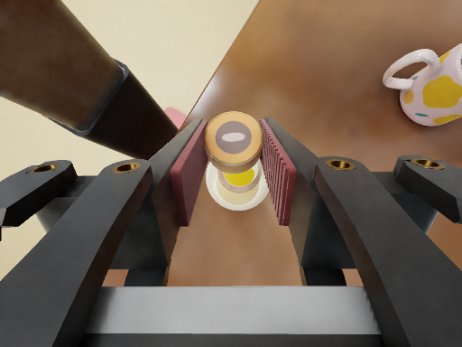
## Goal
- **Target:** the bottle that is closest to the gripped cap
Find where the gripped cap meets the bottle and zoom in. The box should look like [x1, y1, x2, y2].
[160, 100, 270, 210]
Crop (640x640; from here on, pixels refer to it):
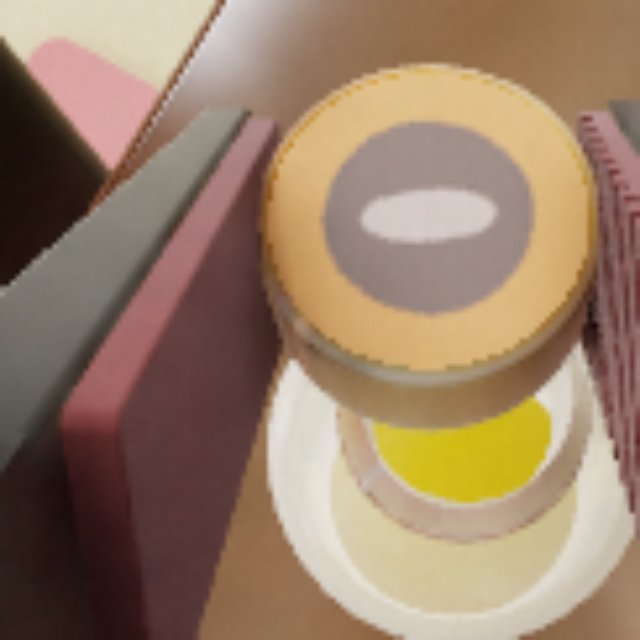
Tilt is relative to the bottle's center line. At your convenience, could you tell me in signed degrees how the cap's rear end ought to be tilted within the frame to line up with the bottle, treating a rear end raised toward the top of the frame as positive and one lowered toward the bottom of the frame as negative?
-9°
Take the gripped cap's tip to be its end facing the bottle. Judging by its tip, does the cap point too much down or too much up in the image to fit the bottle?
down
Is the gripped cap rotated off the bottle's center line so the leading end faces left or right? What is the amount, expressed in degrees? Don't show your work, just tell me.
0°
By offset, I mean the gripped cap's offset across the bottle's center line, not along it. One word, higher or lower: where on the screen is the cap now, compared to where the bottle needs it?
higher
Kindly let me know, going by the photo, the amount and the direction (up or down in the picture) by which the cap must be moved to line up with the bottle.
Down, 8.1 mm
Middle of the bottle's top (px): [464, 408]
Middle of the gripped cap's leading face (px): [430, 276]
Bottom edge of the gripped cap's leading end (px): [430, 431]
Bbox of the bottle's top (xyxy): [340, 286, 589, 534]
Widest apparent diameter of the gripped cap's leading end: 320 px
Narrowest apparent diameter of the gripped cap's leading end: 296 px
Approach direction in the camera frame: [0.02, 0.12, 0.99]
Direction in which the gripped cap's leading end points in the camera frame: [0.03, 0.28, 0.96]
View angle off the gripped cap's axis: 24°
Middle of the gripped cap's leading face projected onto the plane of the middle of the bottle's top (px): [432, 348]
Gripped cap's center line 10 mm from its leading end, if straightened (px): [429, 249]
